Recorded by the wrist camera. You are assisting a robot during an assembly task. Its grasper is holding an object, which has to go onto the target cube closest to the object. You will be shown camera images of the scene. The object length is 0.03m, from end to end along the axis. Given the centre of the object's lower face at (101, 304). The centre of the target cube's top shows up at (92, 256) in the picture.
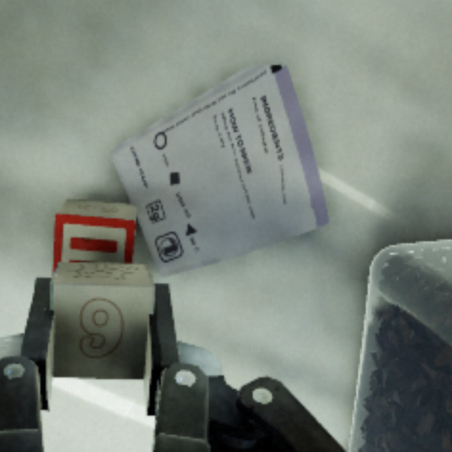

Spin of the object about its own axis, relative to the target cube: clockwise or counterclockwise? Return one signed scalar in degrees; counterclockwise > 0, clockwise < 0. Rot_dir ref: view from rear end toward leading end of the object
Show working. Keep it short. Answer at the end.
Across its leading end, its midline runs from (58, 303) to (145, 305)
Matched to the target cube, that would run from (58, 301) to (144, 307)
So it's rolled about 2° counterclockwise
Final answer: +2
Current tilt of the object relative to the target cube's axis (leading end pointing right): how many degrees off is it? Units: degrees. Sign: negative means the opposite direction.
-2
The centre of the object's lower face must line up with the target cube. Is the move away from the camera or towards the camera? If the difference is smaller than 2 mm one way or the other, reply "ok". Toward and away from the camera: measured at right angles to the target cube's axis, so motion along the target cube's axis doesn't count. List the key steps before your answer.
Leading end at (101, 304), target cube at (92, 256)
Gap along the axis ≈ 14.0 mm
Pushed straight on, it lands at (104, 290)
Its miss has a component of 30.4 px away from the camera
Scale that way ≈ 2.59 px/mm
Offset = 30.4 / 2.59 = 11.7 mm
Final answer: towards
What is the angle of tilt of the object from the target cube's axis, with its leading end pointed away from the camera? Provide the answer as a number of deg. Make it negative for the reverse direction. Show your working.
If it were straight, the object would be seen about 22° from end-on
It's seen about 16° from end-on
Its rear end leans 22 - 16 = 6° towards the camera, so its leading end points away from the camera
Final answer: +6
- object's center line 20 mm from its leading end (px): (101, 322)
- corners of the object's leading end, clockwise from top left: (58, 261), (147, 263), (143, 345), (57, 343)
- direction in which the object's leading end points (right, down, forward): [-0.05, -0.13, 0.99]
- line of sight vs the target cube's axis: 17°
